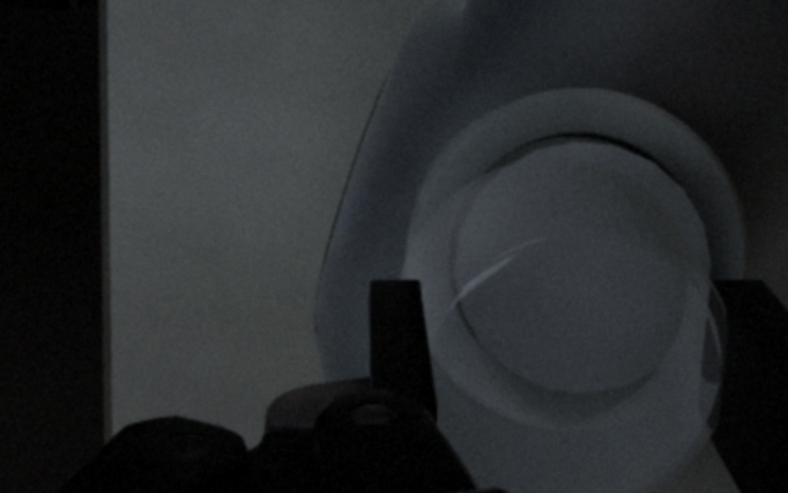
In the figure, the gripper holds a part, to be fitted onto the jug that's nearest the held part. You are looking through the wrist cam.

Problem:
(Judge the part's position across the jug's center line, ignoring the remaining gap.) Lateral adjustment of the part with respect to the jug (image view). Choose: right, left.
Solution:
Right
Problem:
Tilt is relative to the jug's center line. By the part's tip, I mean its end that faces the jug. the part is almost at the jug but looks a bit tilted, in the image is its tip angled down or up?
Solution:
its tip is angled up.
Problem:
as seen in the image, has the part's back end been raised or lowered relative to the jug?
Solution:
it's been lowered.
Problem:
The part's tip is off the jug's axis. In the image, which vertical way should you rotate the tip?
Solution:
Down
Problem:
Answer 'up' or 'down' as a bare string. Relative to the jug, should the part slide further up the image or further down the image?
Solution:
up
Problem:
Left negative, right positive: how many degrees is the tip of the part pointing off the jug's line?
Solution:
-6°
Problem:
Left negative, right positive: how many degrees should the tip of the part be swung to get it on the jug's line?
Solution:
6°
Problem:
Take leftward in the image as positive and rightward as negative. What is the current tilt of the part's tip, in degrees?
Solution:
6°
